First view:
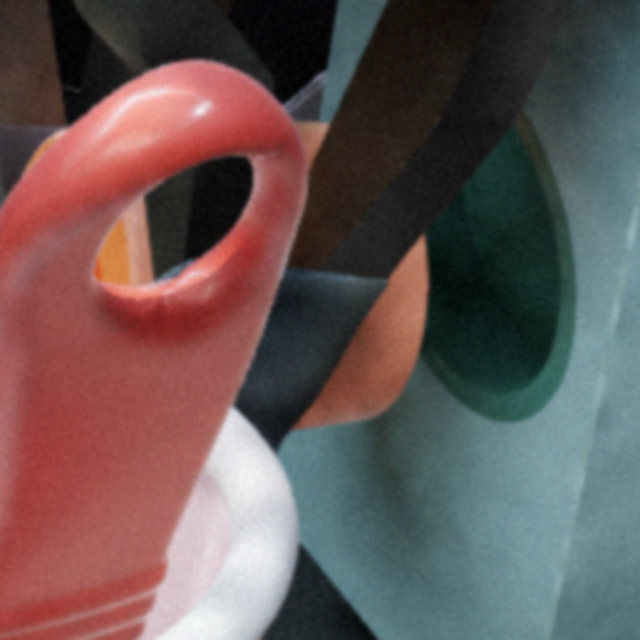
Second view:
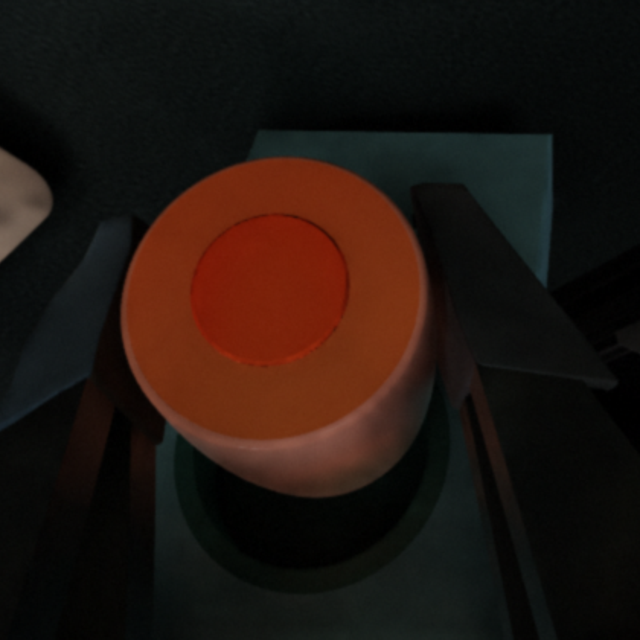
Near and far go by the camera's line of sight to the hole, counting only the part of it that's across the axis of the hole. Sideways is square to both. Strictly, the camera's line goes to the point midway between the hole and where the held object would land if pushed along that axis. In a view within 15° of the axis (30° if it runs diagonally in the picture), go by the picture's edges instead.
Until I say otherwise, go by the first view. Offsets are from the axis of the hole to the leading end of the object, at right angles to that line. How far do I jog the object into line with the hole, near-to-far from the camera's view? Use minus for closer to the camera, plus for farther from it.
-6.3 mm
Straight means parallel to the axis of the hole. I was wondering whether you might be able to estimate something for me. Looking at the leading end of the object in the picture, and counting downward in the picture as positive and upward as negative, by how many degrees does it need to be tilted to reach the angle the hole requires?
-12°
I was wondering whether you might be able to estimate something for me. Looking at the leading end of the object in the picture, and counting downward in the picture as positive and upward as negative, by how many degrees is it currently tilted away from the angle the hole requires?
+12°
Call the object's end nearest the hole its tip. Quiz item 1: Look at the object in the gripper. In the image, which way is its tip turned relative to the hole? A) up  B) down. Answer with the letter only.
B
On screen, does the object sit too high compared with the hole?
No
